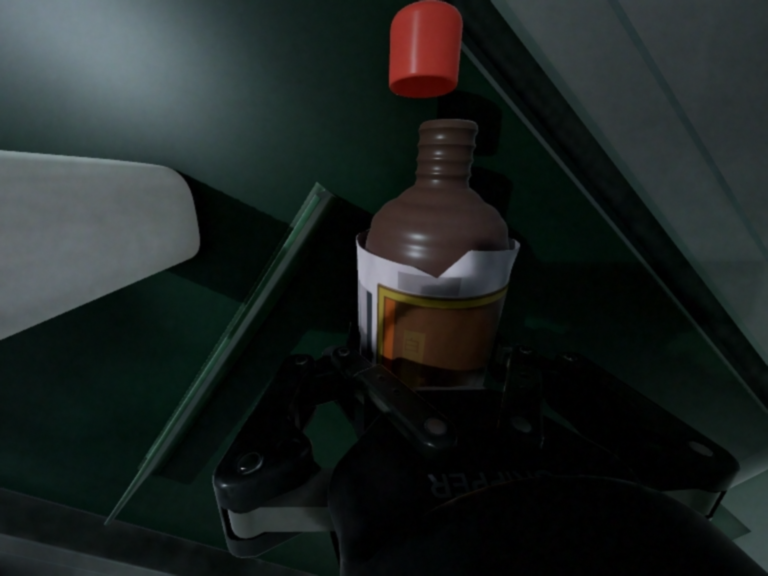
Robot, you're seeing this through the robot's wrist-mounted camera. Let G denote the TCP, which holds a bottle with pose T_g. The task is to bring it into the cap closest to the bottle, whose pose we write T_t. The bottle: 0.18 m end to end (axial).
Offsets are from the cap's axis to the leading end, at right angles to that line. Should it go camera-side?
No.

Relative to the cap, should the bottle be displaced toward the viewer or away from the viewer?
Away from the viewer

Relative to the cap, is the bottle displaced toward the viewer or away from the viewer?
Toward the viewer

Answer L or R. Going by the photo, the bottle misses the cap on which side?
R

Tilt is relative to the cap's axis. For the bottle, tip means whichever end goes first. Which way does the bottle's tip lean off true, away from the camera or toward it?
Toward

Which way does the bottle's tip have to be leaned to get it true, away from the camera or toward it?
Away

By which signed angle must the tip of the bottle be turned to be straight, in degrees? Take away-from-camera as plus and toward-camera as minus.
+2°
